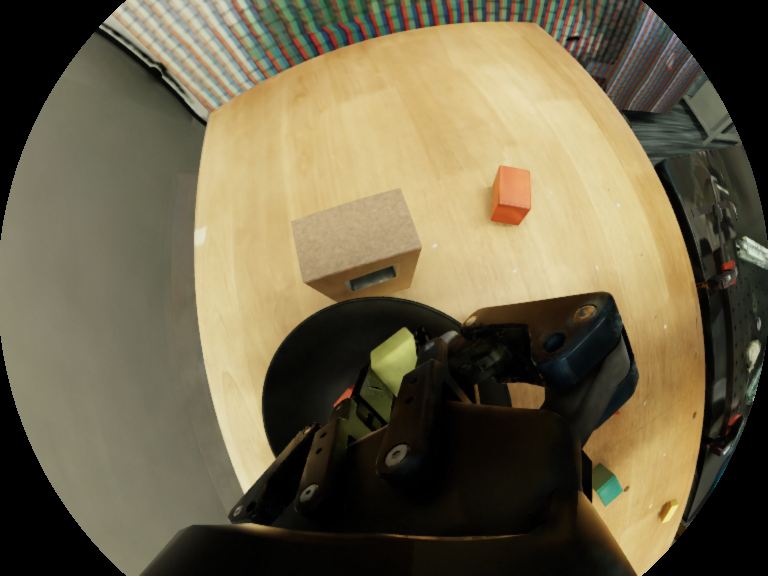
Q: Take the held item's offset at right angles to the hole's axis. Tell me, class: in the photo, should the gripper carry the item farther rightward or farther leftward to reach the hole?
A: It should carry it farther rightward.

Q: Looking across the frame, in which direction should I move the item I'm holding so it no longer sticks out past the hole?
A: To the right.

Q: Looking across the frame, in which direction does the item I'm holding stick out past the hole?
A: To the left.

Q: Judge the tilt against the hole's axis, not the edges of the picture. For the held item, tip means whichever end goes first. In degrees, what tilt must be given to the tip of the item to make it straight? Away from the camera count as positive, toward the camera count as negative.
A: +14°

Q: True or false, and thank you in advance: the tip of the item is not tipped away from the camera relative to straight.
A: True

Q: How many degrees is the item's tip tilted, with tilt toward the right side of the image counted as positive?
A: -24°
